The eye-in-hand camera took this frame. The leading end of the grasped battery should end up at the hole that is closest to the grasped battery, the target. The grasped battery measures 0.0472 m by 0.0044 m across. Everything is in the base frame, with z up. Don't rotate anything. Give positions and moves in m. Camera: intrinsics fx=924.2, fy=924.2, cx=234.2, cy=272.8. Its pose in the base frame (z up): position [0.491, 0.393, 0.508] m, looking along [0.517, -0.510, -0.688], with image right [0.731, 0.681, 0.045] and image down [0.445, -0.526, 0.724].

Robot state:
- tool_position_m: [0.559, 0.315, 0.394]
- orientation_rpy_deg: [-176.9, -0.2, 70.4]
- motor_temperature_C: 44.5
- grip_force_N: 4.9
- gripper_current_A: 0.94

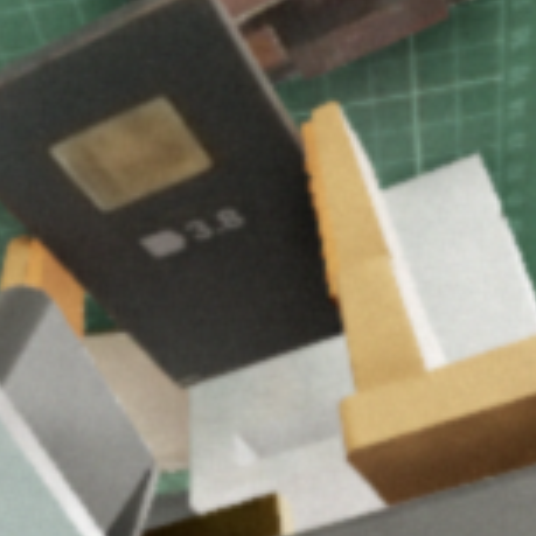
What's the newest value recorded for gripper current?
0.94 A
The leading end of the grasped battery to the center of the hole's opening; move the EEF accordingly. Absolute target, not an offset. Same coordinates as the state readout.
[0.588, 0.304, 0.391]
